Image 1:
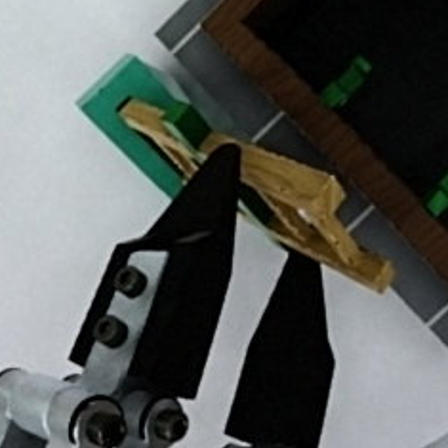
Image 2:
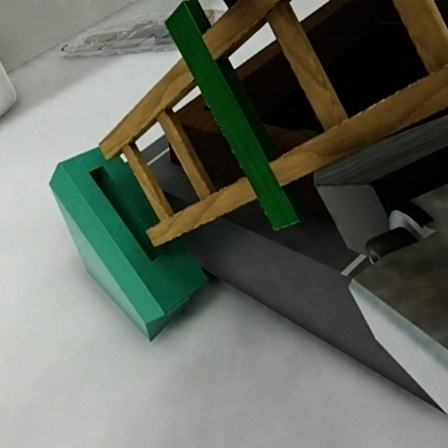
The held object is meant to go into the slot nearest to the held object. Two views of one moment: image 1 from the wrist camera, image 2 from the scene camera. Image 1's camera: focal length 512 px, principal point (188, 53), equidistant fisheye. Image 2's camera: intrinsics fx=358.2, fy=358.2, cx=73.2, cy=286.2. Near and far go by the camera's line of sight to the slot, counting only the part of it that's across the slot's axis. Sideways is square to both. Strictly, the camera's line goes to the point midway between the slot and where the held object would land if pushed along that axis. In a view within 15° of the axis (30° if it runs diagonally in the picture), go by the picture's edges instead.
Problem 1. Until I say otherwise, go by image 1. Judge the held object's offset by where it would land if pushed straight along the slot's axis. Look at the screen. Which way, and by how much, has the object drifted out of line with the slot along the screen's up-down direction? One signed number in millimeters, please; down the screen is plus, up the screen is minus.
-1.4 mm
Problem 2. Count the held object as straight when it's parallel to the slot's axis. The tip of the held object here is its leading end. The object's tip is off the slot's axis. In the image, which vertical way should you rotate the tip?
Down
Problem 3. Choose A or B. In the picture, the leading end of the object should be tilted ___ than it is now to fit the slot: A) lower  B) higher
A
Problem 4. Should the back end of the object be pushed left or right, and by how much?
Left, 11°
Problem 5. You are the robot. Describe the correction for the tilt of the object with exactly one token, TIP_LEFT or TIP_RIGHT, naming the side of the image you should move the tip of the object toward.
TIP_RIGHT
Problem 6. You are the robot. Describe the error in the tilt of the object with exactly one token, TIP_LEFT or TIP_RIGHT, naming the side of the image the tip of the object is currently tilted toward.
TIP_LEFT
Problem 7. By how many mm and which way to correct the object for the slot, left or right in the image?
3.0 mm right
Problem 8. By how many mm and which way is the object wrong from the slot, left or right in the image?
3.0 mm left
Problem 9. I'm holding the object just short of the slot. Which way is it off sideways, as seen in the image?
Left.
